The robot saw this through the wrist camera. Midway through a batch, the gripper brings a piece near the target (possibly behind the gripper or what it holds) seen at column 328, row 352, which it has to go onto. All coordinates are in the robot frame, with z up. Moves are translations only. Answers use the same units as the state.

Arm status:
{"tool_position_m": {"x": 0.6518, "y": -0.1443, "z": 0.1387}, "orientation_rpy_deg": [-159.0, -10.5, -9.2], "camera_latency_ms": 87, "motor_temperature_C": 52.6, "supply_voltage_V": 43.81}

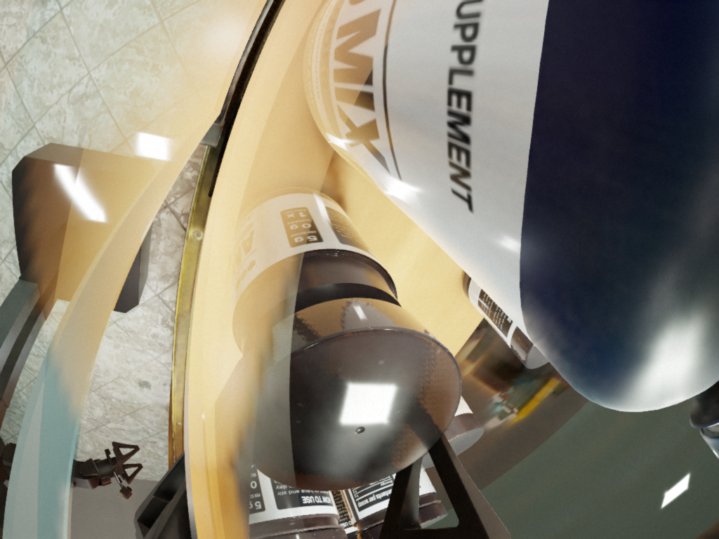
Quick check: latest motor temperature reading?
52.6 C

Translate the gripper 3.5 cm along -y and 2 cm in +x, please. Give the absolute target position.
{"x": 0.6718, "y": -0.1793, "z": 0.1387}
